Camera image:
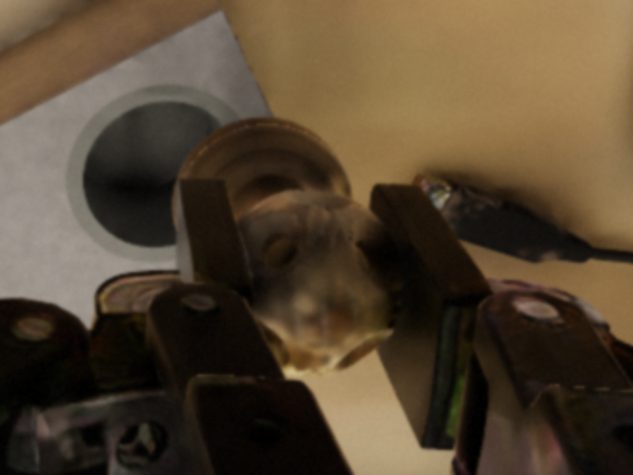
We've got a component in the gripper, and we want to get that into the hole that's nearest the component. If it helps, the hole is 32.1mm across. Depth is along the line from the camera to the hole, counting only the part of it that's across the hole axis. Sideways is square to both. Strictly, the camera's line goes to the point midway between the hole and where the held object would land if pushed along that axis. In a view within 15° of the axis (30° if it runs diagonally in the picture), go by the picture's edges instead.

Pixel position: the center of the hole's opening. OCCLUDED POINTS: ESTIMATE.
[161, 176]
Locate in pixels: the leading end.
[259, 203]
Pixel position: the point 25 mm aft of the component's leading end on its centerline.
[283, 242]
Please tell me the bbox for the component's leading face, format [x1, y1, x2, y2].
[172, 116, 348, 287]
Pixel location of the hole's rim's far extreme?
[196, 237]
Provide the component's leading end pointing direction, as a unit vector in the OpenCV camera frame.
[0.04, -0.21, 0.98]
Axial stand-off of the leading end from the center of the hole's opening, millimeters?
26.1 mm
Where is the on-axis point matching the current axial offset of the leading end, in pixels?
[188, 234]
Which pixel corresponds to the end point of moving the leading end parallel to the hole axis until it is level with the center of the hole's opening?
[224, 148]
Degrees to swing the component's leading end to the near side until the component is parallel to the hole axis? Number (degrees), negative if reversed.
13
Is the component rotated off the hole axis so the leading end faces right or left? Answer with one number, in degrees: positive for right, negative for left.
1
